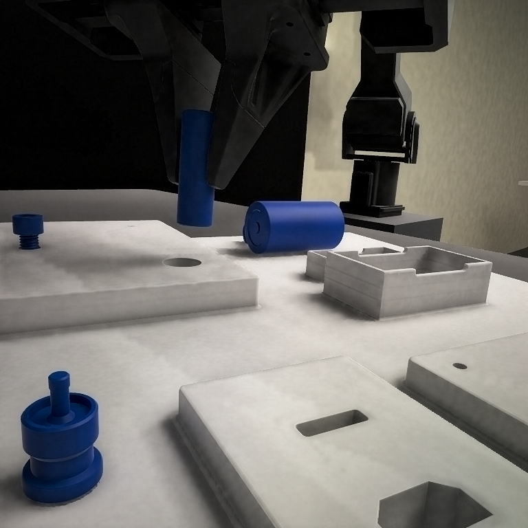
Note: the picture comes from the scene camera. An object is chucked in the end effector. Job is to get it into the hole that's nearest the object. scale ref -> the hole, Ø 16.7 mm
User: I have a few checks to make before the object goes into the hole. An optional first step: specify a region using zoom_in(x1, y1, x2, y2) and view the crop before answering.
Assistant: zoom_in(50, 40, 300, 290)
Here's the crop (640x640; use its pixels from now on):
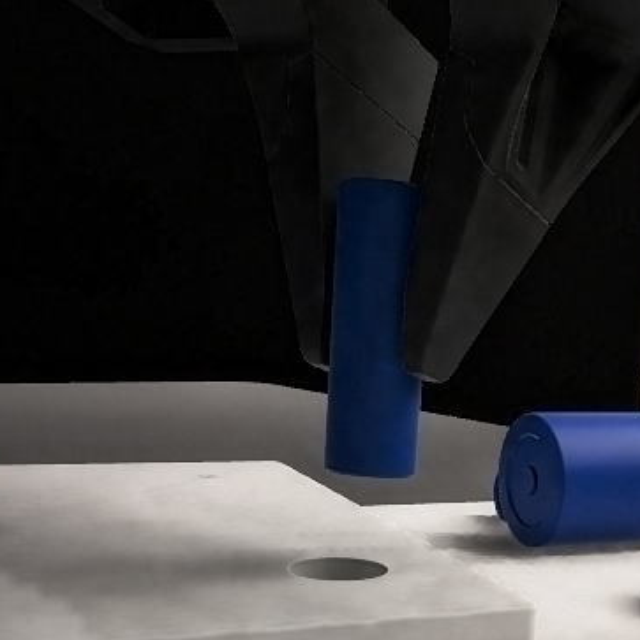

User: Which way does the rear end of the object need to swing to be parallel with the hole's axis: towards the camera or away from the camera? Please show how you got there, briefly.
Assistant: If it were straight, the object would be seen about 81° from end-on
It's seen about 85° from end-on
Its rear end leans 85 - 81 = 4° away from the camera, so its lower end points towards the camera
Answer: towards

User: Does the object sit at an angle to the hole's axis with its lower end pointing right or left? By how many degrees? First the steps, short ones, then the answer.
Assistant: Lower end at (370, 473)
30 mm back along its center line: (380, 300)
If it were straight, that would be at (374, 299)
The difference has a component of 6.2 px right
At about 5.9 px/mm, that's 6.2 / 5.9 = 1.1 mm
Its rear end leans asin(1.1 / 30) = 2° that way, so its lower end points left
Answer: left, 2 degrees

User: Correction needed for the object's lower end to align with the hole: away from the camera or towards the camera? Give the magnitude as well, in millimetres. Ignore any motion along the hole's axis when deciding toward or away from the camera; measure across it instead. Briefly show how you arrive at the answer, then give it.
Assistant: Lower end at (370, 473), hole at (338, 568)
Gap along the axis ≈ 15.4 mm
Pushed straight in, it lands at (367, 557)
Its miss has a component of 11.1 px away from the camera
Scale that way ≈ 1.32 px/mm
Offset = 11.1 / 1.32 = 8.4 mm
Answer: towards, 8.4 mm

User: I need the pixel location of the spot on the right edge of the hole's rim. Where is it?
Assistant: (387, 569)

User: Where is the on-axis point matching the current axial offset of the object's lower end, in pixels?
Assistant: (339, 480)
